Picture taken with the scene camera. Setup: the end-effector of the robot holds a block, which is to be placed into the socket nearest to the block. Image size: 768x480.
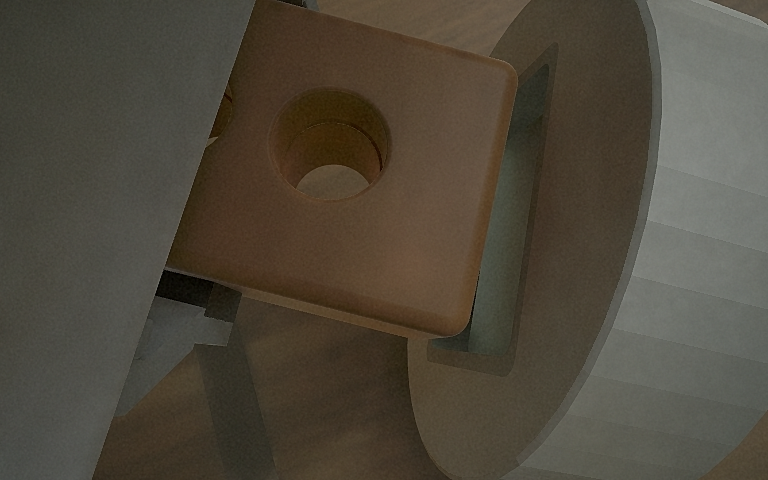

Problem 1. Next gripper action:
Swing the block's back end 9° toward the viewer, pivoting on its leading end. Shift the block 4.8 mm away from the viewer. Then guide it straight in.

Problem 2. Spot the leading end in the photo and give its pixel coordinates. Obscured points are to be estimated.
(472, 219)

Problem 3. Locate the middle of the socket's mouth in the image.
(482, 221)

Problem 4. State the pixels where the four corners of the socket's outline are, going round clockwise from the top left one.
(466, 137), (551, 57), (508, 357), (430, 347)

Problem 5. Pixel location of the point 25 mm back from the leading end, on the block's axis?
(359, 190)

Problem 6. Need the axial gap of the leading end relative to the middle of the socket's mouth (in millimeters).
4.3

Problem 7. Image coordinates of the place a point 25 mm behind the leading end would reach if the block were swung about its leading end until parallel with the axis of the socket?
(360, 190)

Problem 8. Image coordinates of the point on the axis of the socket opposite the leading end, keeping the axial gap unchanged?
(465, 217)
